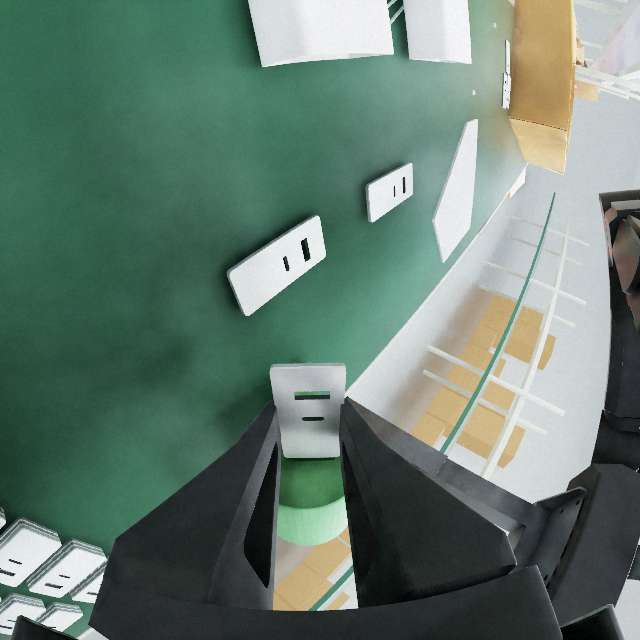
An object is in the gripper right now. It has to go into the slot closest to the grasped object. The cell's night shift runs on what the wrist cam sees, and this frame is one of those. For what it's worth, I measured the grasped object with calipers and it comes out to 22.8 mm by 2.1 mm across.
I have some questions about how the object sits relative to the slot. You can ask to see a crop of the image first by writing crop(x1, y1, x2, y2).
crop(260, 340, 410, 490)
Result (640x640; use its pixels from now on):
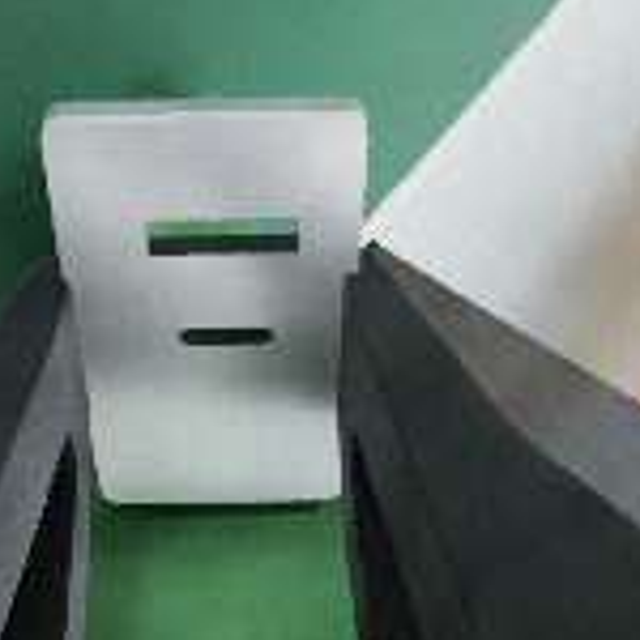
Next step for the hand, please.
Shift the object 3.0 mm left and 1.6 mm away from the camera. Then slide it straight in.
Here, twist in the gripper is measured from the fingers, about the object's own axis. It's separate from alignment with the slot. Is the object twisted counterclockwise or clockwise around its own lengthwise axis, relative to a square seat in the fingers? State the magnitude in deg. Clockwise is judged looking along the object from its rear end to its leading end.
Clockwise, 0.4 degrees
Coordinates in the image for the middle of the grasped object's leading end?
(222, 493)
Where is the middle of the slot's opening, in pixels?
(192, 495)
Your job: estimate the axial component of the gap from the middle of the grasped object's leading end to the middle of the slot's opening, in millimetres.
2.7 mm
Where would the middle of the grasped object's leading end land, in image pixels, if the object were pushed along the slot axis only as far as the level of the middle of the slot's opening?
(222, 507)
